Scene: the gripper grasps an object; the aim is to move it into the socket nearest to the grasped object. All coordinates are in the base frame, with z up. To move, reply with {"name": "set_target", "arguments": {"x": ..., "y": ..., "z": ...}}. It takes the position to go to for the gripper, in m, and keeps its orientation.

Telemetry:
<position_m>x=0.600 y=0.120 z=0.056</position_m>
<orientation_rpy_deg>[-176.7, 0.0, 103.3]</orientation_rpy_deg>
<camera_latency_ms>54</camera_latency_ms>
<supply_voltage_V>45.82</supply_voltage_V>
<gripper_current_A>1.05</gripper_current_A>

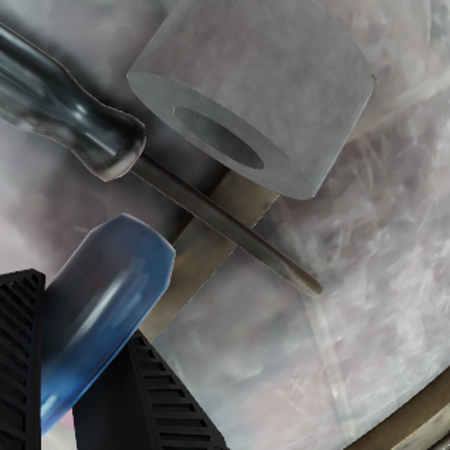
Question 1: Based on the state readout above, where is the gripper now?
x=0.600 y=0.120 z=0.056
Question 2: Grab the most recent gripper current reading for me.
1.05 A
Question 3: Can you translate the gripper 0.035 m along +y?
{"name": "set_target", "arguments": {"x": 0.600, "y": 0.155, "z": 0.056}}
